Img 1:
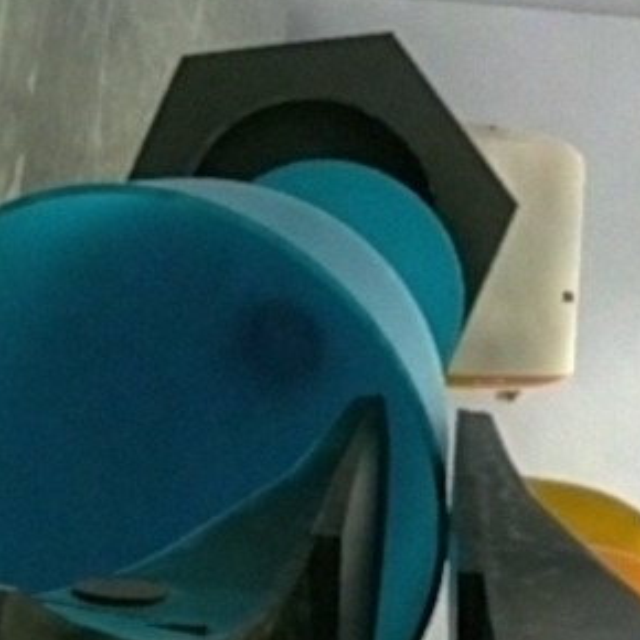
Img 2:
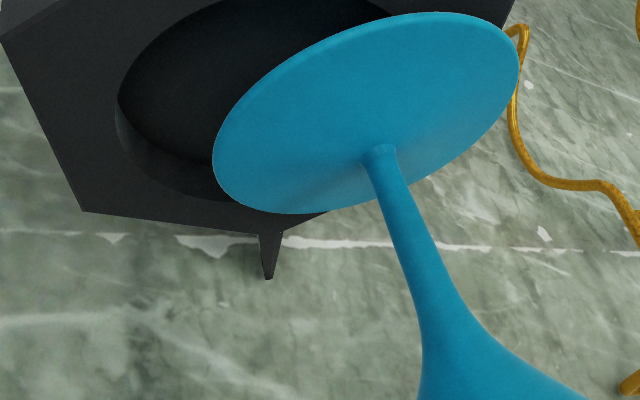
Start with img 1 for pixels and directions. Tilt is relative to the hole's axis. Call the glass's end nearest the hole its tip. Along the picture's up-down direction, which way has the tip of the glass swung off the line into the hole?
Upward

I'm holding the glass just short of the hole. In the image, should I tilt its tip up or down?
Down

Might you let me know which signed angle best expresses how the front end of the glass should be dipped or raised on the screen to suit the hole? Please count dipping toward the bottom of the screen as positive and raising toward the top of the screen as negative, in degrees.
+5.5°

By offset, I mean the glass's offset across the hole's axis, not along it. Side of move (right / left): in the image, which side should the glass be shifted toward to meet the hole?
Left

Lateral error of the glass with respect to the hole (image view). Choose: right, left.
Right

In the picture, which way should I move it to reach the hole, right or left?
left

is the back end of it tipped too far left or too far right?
left

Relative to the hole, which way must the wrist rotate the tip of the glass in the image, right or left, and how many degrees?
Left, 4.8 degrees

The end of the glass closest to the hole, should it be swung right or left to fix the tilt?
It should be swung left.

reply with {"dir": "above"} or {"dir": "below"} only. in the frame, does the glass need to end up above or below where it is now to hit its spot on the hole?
{"dir": "above"}
